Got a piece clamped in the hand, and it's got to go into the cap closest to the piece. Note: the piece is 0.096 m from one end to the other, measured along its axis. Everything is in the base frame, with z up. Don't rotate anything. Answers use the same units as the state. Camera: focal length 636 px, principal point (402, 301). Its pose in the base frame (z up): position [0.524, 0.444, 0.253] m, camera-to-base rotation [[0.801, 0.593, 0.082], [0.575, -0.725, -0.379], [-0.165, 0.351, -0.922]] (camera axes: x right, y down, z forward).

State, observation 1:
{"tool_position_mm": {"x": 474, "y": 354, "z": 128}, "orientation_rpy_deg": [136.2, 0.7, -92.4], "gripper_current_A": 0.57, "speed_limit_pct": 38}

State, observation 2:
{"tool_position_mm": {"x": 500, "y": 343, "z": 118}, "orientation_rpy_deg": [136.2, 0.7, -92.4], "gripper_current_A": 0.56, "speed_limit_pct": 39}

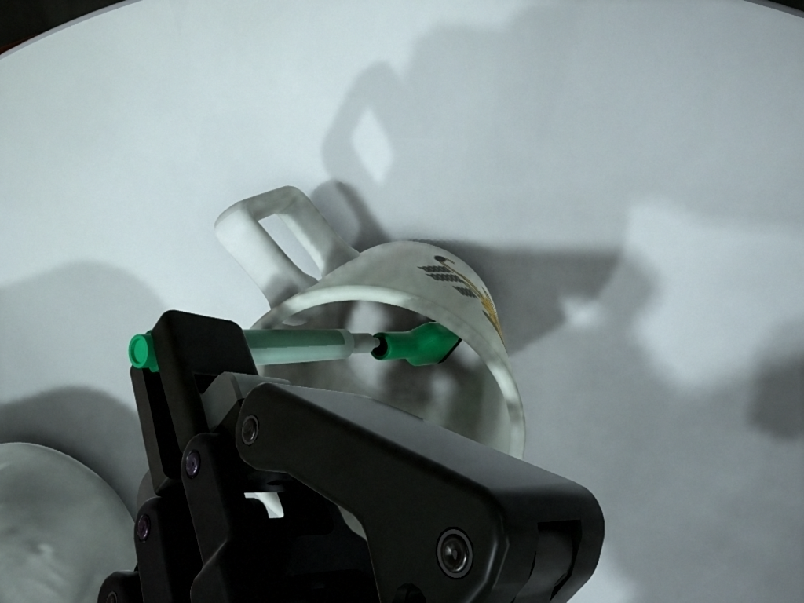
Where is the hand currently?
{"x": 500, "y": 343, "z": 118}
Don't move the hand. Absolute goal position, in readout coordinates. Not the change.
{"x": 500, "y": 343, "z": 118}
